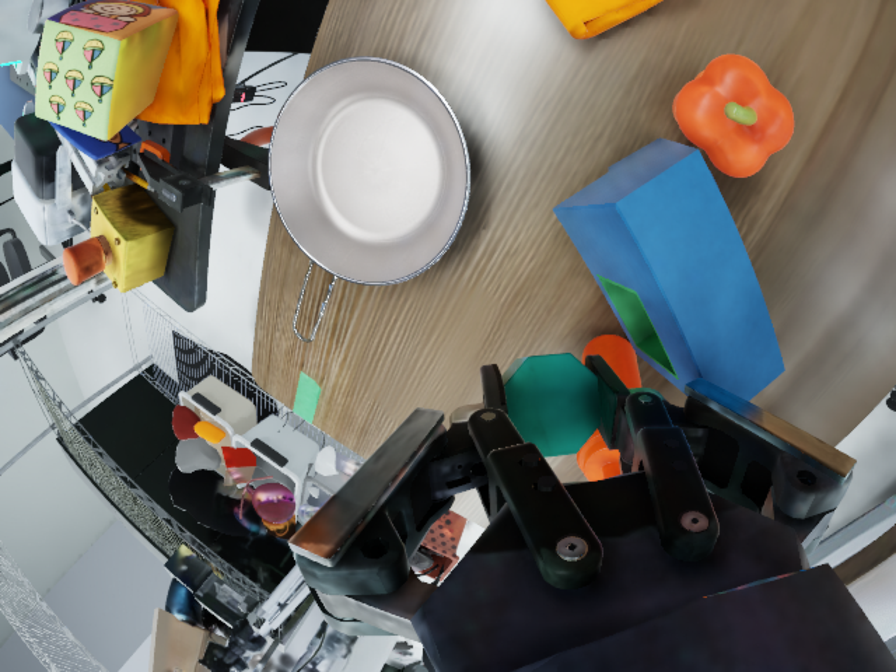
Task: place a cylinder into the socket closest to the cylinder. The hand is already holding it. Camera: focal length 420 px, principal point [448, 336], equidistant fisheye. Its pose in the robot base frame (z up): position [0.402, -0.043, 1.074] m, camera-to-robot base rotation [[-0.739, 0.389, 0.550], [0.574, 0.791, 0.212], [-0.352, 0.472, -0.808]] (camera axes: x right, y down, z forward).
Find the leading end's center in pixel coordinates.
[572, 366]
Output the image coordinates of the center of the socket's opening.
[636, 323]
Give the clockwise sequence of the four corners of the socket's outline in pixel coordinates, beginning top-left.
[599, 277], [636, 294], [676, 376], [636, 345]
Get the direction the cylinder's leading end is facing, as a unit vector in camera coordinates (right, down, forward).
[0.65, -0.76, 0.03]
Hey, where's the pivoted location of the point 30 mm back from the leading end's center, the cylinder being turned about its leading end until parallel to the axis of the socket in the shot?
[511, 405]
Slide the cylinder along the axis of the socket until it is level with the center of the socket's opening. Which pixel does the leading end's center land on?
[637, 322]
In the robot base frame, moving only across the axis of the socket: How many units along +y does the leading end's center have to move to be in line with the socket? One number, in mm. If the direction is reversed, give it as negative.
1
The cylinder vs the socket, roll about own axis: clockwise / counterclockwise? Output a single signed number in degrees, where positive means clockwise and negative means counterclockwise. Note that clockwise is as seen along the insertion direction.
-16
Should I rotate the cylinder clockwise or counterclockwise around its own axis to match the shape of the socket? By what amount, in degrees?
clockwise, 16°
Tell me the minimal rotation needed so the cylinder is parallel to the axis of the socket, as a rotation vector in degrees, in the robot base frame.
[5, 14, -12]
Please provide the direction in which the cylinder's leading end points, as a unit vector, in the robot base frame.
[-0.76, -0.22, -0.61]
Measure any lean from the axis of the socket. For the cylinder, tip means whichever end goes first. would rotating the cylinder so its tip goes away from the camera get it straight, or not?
no
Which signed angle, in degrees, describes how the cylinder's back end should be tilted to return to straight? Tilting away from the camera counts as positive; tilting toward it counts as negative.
+8°
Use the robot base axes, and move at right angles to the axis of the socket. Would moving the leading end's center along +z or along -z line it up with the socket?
-z
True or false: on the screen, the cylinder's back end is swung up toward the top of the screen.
False
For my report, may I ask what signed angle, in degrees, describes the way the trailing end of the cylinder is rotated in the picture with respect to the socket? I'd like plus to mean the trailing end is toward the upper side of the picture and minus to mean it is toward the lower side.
-18°
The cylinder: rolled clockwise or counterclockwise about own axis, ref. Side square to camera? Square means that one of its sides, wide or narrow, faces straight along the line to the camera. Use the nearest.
clockwise
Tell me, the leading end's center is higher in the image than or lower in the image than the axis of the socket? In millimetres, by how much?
0 mm
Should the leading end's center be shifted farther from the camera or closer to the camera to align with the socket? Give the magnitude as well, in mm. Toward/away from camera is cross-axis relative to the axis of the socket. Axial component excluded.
Unclear from this view: probably between 3 mm closer and 9 mm farther. A closer look or another angle would help.
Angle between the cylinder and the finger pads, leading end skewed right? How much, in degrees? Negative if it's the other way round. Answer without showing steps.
45
